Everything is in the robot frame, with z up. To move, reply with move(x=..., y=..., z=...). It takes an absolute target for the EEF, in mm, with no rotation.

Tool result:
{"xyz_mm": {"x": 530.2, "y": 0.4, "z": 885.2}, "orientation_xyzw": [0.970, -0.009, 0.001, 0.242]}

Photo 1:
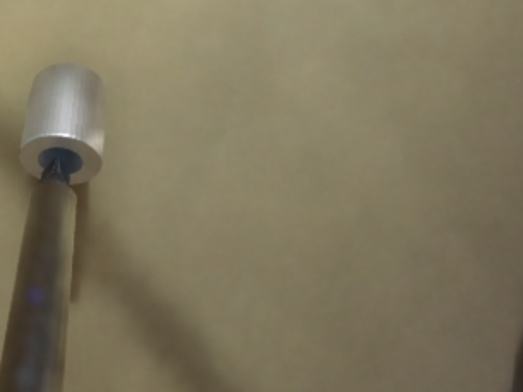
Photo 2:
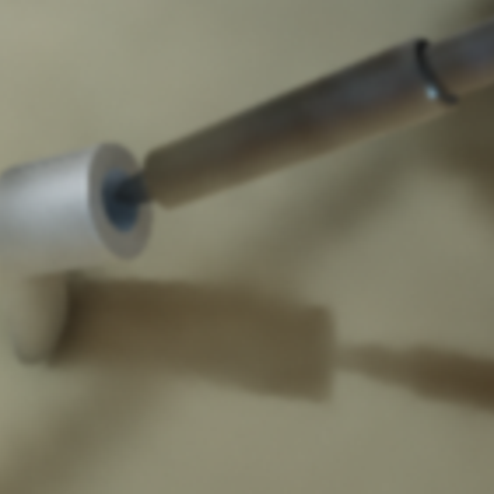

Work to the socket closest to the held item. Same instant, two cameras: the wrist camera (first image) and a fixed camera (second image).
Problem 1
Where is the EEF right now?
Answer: {"x": 530.2, "y": 0.4, "z": 885.2}

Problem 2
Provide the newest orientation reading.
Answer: [0.970, -0.009, 0.001, 0.242]
